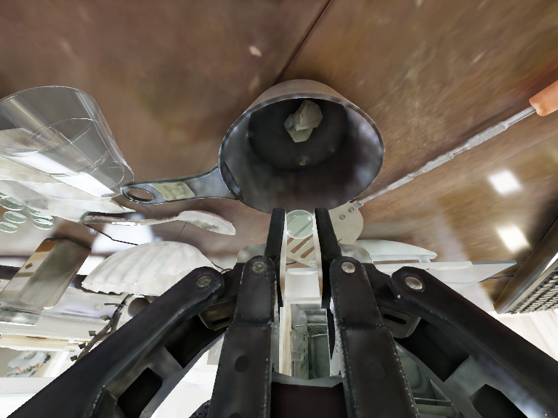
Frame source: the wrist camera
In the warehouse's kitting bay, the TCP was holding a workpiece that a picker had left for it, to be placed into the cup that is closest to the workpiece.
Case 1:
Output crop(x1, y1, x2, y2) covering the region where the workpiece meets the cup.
crop(200, 60, 470, 330)
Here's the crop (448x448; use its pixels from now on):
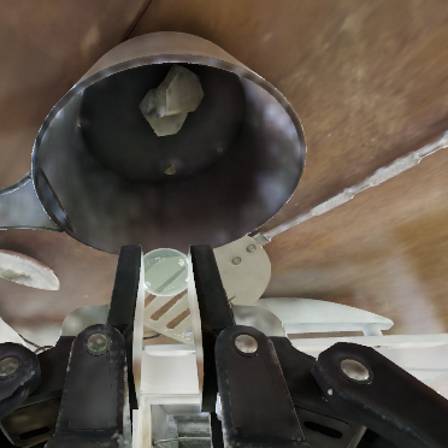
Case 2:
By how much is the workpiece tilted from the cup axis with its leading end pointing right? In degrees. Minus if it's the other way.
-1
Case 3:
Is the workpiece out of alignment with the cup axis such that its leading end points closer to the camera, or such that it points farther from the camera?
Farther
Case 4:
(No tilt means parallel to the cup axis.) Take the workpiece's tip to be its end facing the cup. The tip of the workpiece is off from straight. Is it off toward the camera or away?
away
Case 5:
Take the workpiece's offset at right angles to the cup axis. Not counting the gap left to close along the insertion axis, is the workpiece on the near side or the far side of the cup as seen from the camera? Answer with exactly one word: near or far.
far
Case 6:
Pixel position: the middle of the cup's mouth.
(164, 189)
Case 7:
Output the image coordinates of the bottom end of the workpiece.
(164, 266)
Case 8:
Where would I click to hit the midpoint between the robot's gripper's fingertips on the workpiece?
(164, 267)
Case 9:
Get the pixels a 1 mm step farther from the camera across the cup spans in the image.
2.2
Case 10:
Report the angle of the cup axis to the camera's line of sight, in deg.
44
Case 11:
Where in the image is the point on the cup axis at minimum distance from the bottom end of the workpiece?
(164, 237)
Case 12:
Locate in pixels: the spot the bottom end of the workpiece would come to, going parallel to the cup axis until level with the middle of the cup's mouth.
(164, 220)
